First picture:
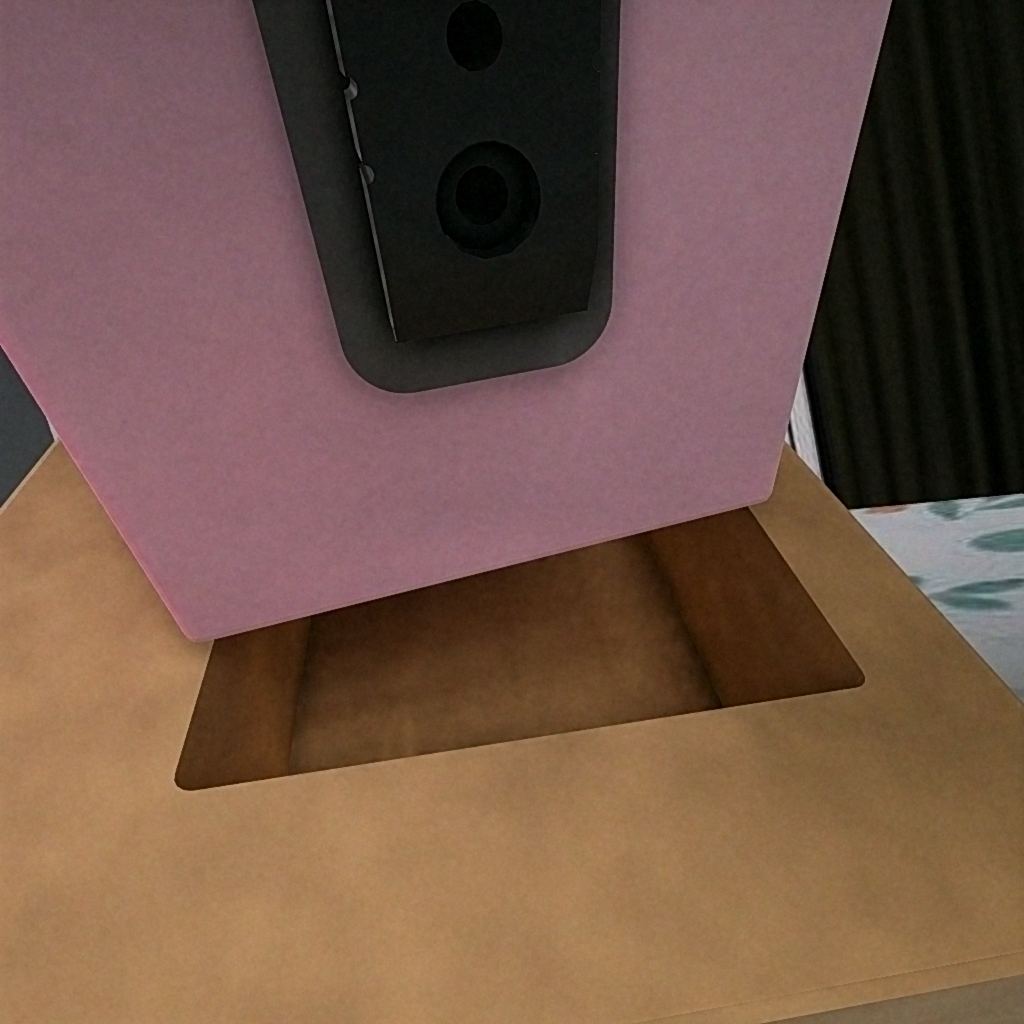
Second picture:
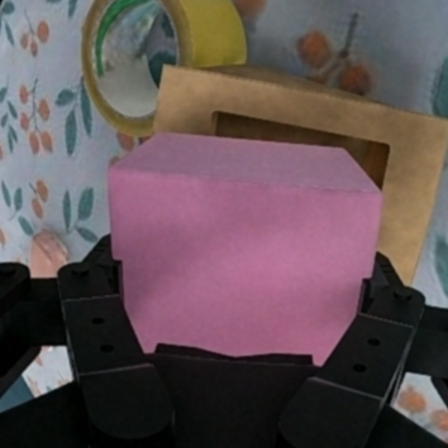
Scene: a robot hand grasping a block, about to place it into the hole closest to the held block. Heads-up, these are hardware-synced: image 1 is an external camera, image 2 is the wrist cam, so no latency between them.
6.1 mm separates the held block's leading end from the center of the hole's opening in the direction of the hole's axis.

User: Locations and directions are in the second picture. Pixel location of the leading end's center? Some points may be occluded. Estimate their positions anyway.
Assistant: (246, 225)

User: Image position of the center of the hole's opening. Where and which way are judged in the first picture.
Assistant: (502, 512)

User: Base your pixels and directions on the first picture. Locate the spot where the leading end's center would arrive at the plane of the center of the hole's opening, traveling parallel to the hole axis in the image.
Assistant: (455, 454)

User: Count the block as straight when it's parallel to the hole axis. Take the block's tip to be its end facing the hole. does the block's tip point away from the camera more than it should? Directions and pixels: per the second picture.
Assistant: no

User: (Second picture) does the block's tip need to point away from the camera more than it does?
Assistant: yes

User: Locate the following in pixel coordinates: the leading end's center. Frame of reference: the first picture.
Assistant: (453, 422)

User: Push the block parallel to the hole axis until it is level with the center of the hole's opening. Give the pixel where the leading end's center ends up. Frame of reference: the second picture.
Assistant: (246, 221)

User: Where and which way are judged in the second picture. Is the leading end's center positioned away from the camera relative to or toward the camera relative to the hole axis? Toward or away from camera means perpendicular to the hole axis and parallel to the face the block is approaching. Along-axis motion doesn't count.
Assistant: Away

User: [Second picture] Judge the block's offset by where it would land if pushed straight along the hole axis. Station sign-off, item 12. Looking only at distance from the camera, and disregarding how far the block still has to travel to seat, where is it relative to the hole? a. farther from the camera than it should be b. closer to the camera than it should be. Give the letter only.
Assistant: a

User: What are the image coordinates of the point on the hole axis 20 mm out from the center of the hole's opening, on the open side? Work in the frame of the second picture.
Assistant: (292, 230)

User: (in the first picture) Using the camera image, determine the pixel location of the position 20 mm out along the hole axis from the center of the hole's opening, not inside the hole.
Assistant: (501, 387)

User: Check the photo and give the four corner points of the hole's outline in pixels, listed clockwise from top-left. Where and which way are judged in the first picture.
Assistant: (282, 406), (659, 380), (885, 697), (169, 791)

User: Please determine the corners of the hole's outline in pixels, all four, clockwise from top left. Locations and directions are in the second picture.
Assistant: (213, 110), (394, 143), (354, 304), (185, 278)

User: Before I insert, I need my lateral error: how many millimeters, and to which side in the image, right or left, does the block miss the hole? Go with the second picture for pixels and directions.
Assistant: 17.0 mm, left

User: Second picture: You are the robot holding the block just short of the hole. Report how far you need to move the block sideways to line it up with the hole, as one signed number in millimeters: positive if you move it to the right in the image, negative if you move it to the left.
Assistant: +17.0 mm

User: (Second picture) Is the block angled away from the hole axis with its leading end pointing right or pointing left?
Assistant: Right

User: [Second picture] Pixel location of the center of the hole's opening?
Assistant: (288, 214)

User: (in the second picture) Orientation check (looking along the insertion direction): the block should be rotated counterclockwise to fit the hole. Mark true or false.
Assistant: False

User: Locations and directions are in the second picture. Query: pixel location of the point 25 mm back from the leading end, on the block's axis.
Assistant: (243, 253)

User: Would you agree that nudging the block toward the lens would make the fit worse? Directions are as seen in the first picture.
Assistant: No

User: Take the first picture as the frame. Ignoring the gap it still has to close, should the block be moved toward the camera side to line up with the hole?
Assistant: Yes
